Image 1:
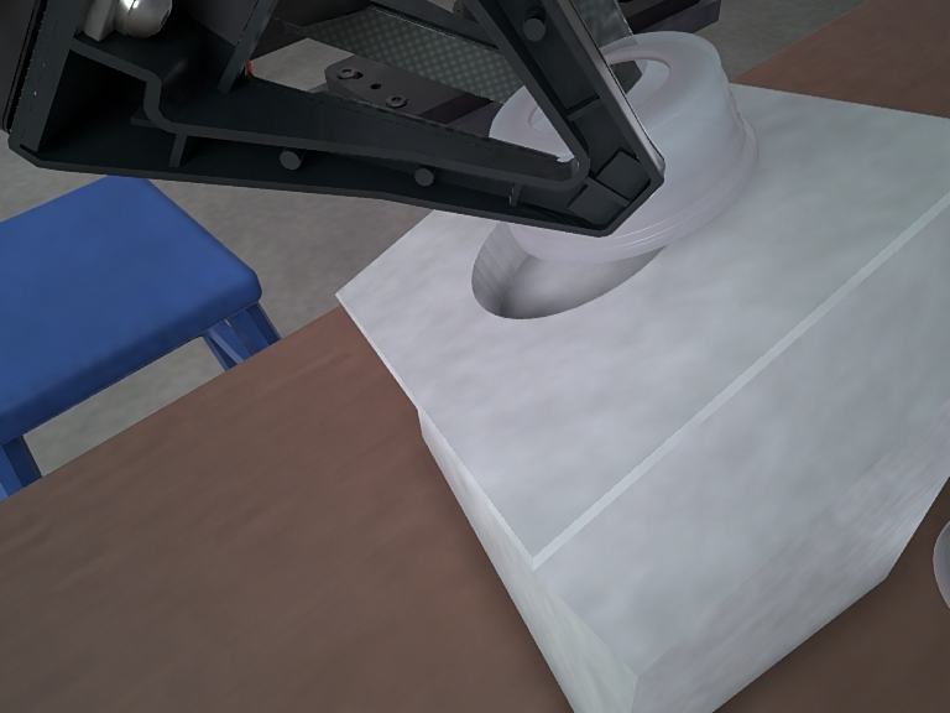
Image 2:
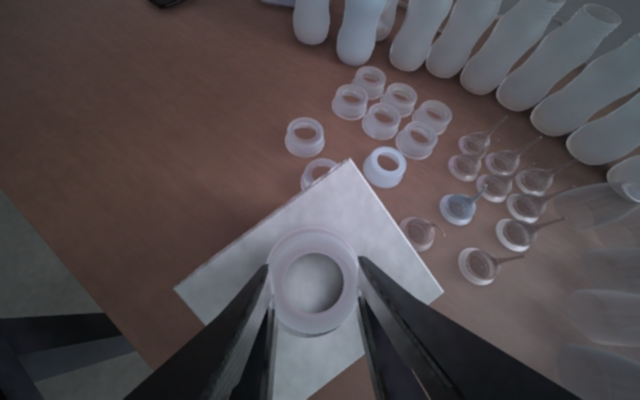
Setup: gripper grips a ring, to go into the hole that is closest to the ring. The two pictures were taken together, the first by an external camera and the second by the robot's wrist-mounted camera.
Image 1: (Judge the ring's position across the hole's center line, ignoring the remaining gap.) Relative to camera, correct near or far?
Far

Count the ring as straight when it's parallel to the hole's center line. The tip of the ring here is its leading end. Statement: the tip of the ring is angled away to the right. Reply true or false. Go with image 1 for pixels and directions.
false

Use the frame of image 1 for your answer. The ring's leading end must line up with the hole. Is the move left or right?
Left

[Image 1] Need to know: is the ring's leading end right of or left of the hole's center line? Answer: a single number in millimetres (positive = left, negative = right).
-11.7
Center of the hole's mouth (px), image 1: (576, 227)
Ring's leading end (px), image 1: (627, 184)
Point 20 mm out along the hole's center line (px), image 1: (524, 143)
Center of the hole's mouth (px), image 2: (310, 293)
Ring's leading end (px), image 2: (312, 272)
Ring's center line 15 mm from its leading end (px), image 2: (314, 281)
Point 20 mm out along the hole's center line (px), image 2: (312, 316)
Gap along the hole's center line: 4.9 mm
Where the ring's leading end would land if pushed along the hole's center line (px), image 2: (312, 268)
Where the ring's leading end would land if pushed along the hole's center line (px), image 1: (638, 205)
